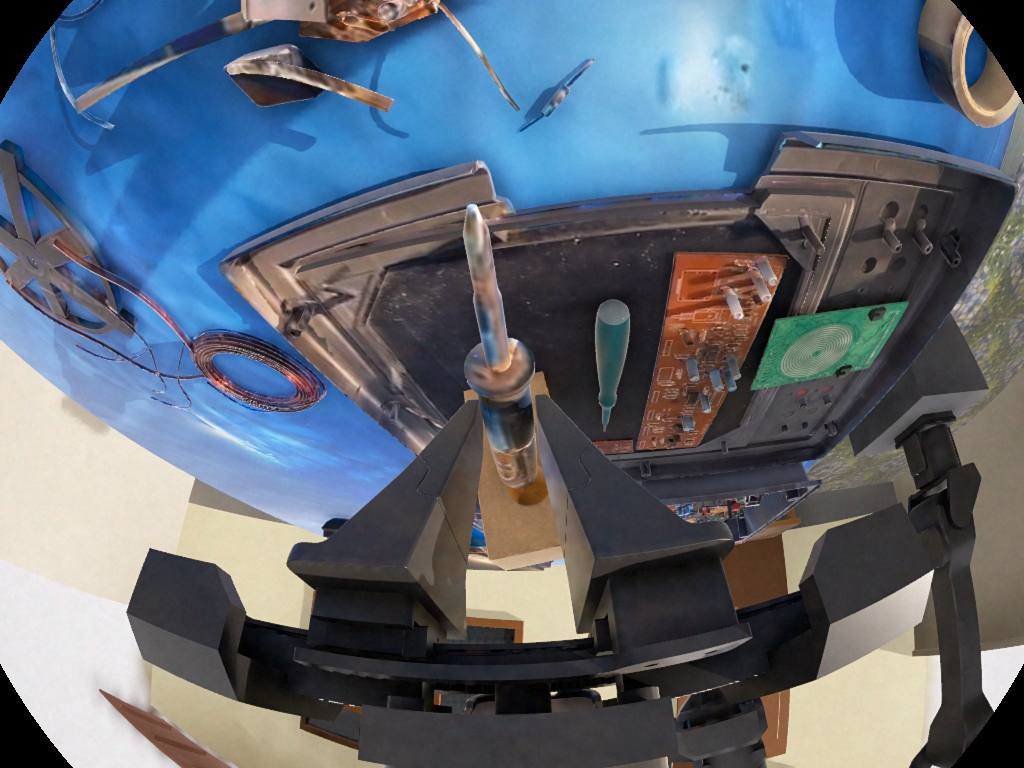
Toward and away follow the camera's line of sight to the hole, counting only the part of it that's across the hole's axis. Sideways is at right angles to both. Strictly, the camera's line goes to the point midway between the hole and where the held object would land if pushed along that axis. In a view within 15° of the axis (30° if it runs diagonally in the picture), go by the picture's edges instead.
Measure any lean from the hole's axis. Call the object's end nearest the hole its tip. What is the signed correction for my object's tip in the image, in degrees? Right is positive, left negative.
6°
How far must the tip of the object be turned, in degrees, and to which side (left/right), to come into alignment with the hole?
6 degrees, right
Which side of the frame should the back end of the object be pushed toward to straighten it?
Left
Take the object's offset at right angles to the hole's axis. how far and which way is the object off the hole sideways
2 mm left
